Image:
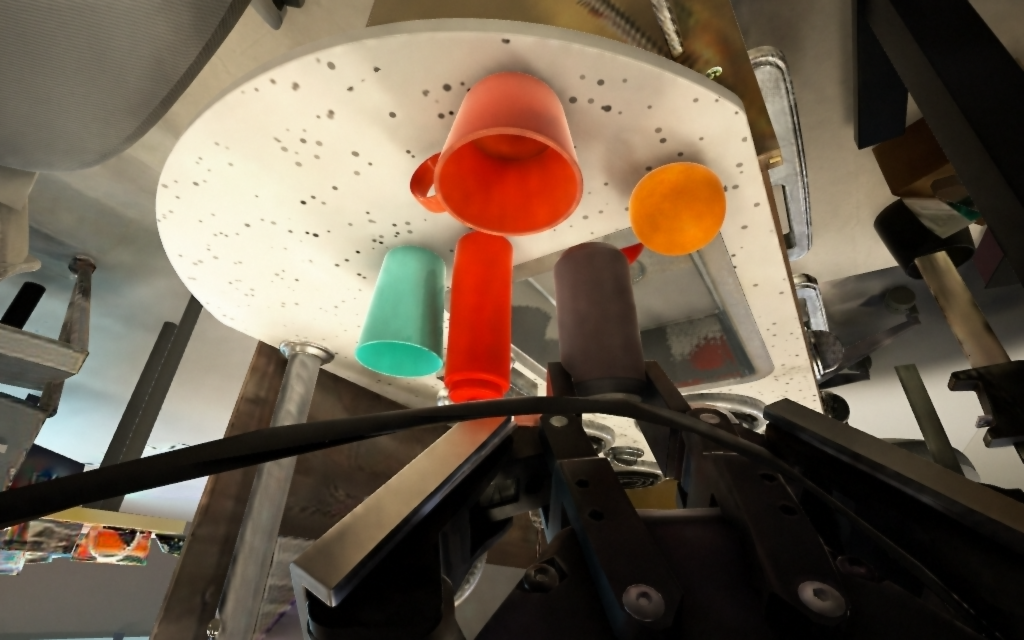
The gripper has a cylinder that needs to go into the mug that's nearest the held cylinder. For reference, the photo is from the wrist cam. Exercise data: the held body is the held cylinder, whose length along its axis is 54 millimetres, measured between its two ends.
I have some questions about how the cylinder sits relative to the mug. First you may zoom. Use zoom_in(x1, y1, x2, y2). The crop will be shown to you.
zoom_in(310, 30, 800, 520)
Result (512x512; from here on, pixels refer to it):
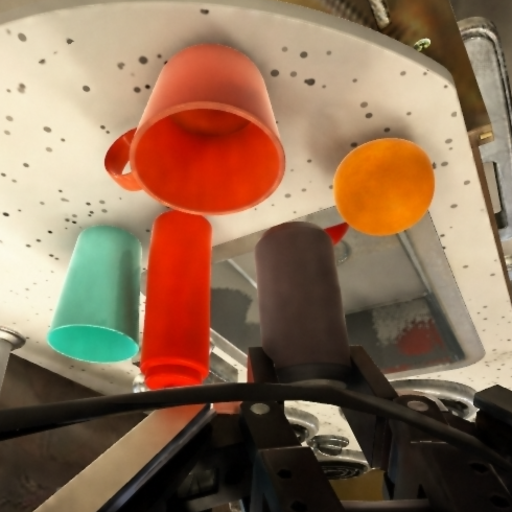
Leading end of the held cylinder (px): (291, 239)
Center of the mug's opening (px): (207, 167)
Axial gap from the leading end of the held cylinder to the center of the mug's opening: 28.2 mm
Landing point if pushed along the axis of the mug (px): (289, 179)
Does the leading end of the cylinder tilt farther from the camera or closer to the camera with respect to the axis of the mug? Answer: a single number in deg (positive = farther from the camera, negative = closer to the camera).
-6
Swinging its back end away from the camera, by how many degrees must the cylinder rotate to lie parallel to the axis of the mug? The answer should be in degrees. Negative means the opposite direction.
-6
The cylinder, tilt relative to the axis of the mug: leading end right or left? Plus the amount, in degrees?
4° left
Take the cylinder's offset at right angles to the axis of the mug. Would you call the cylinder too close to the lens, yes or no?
No
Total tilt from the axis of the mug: 7°
